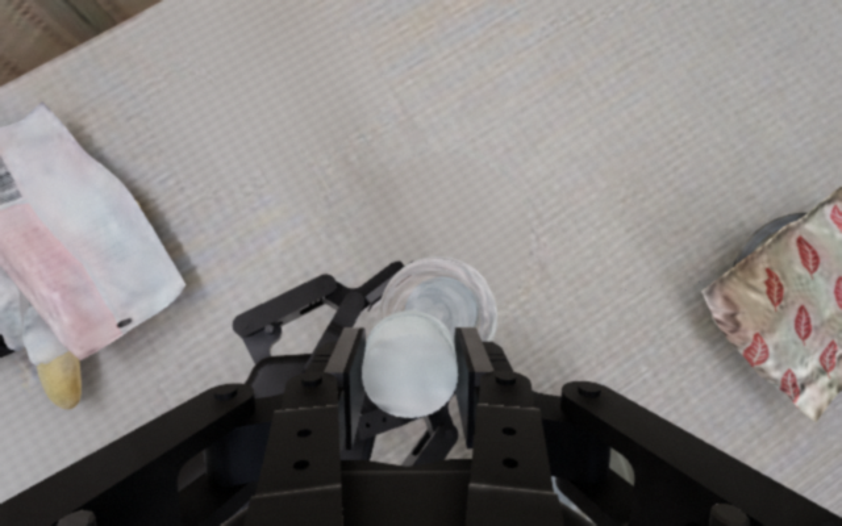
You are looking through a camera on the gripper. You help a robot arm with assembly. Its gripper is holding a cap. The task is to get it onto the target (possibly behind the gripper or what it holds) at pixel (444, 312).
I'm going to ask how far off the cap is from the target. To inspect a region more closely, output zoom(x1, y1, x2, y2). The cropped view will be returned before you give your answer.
zoom(300, 230, 510, 440)
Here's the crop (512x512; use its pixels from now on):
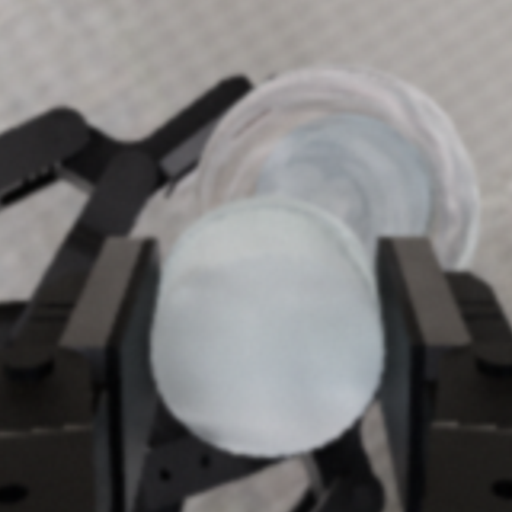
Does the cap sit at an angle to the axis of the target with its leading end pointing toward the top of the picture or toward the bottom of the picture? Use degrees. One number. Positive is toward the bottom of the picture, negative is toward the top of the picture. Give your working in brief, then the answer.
Leading end at (268,298)
10 mm back along its center line: (266,334)
If it were straight, that would be at (268,302)
The difference has a component of 32.4 px toward the bottom of the picture
At about 7.79 px/mm, that's 32.4 / 7.79 = 4.2 mm
Its back end leans asin(4.2 / 10) = 25° that way, so its leading end points toward the top of the picture
Answer: -25
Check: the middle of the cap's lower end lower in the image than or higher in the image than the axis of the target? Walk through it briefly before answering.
Leading end at (268,298), target at (352,200)
Gap along the axis ≈ 21.1 mm
Pushed straight on, it lands at (267,290)
Its miss has a component of 89.2 px toward the bottom of the picture
Scale that way ≈ 6.37 px/mm
Offset = 89.2 / 6.37 = 14.0 mm
Answer: Lower
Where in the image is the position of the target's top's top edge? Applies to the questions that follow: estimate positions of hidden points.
(351,122)
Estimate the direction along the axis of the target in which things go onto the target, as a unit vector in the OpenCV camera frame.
[-0.03, 0.13, 0.99]
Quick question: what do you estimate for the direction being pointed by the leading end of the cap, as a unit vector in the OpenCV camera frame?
[0.00, -0.29, 0.96]
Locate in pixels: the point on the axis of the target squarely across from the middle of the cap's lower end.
(363,197)
